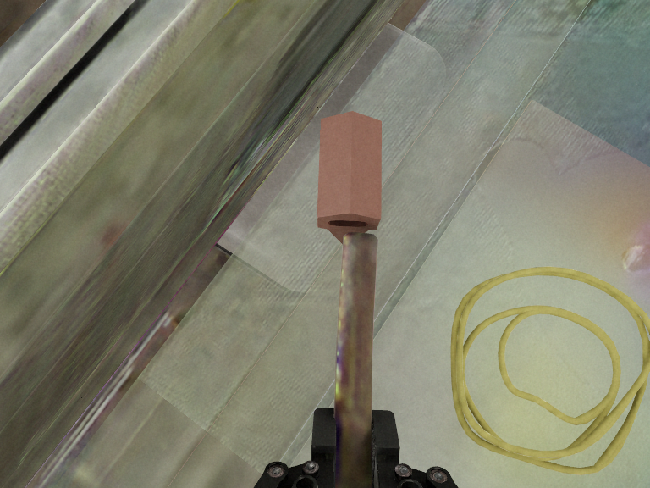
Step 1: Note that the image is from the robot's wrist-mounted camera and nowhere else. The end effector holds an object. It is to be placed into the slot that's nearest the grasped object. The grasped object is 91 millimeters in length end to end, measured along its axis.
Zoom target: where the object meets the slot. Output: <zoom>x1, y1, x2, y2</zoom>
<zoom>270, 180, 450, 360</zoom>
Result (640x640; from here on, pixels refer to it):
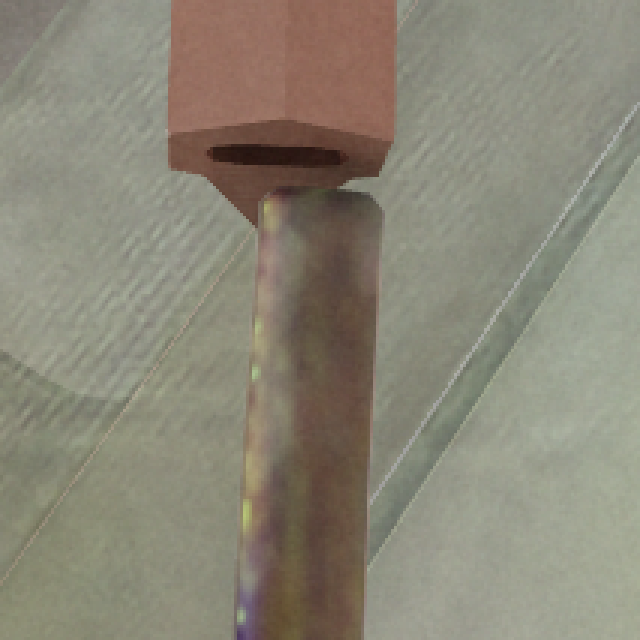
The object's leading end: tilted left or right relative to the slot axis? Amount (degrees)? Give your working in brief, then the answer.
Leading end at (320, 191)
30 mm back along its center line: (311, 481)
If it were straight, that would be at (316, 480)
The difference has a component of 4.3 px left
At about 9.94 px/mm, that's 4.3 / 9.94 = 0.4 mm
Its rear end leans asin(0.4 / 30) = 1° that way, so its leading end points right
So: 1 degree right
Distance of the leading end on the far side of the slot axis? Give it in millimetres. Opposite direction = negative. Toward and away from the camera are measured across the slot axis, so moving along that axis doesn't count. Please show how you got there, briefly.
Leading end at (320, 191), slot at (277, 156)
Gap along the axis ≈ 3.4 mm
Pushed straight in, it lands at (321, 161)
Its miss has a component of 4.1 px away from the camera
Scale that way ≈ 2.69 px/mm
Offset = 4.1 / 2.69 = 1.5 mm
So: 1.5
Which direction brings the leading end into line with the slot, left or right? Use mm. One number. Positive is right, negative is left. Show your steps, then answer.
Leading end at (320, 191), slot at (277, 156)
Gap along the axis ≈ 3.4 mm
Pushed straight in, it lands at (321, 161)
Its miss has a component of 44.1 px right
Scale that way ≈ 9.56 px/mm
Offset = 44.1 / 9.56 = 4.6 mm
So: -4.6
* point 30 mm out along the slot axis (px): (270, 443)
